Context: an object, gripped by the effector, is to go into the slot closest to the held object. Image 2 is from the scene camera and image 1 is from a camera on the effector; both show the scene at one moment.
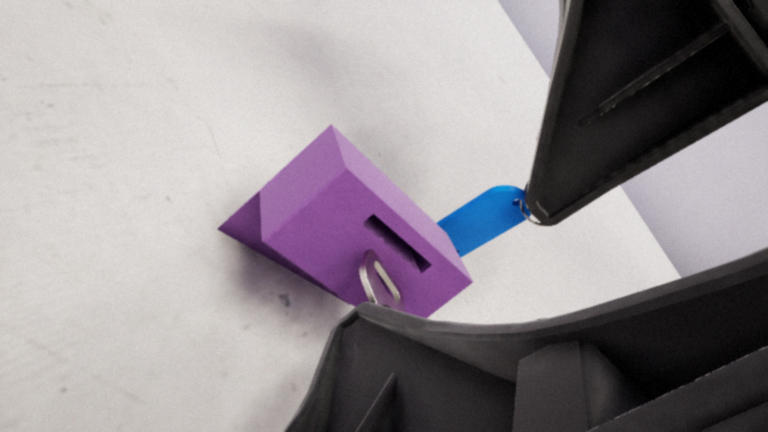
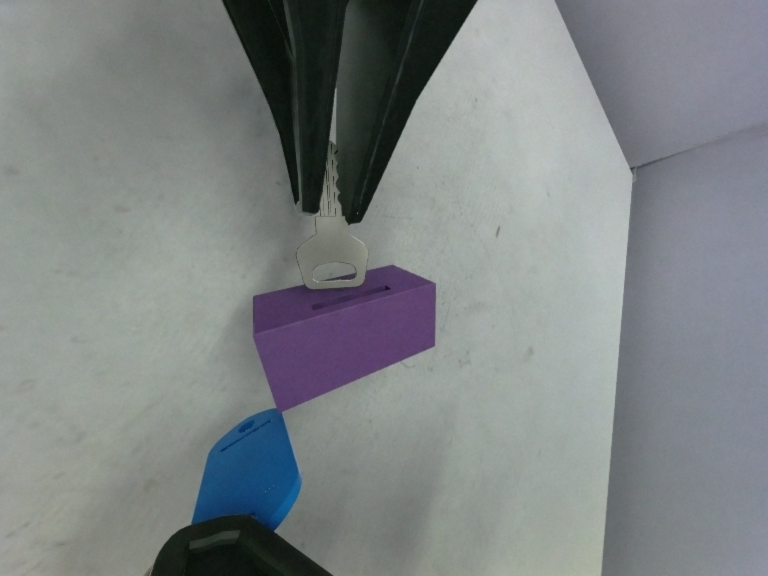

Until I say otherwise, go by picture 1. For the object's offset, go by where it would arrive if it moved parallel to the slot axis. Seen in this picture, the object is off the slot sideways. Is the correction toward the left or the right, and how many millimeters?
Toward the right, 6.4 mm
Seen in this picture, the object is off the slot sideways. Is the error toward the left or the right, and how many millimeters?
Toward the left, 6.4 mm
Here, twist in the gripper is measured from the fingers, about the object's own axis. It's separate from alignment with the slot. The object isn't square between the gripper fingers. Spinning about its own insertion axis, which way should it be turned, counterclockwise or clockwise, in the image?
counterclockwise
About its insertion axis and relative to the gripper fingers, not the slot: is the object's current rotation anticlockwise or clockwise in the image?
clockwise
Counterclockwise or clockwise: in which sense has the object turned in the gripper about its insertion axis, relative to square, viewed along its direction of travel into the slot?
Clockwise
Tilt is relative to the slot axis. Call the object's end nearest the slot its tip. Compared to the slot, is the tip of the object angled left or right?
Right.
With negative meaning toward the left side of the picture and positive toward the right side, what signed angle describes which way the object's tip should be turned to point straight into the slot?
-13.1°
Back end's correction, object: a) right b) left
a
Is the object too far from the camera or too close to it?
Too far from the camera, by 6.5 mm.
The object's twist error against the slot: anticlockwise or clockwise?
The twist error is clockwise.
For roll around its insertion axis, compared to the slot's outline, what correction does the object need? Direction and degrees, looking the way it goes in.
Counterclockwise 12.3°
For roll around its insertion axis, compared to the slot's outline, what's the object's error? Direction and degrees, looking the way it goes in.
Clockwise 12.3°
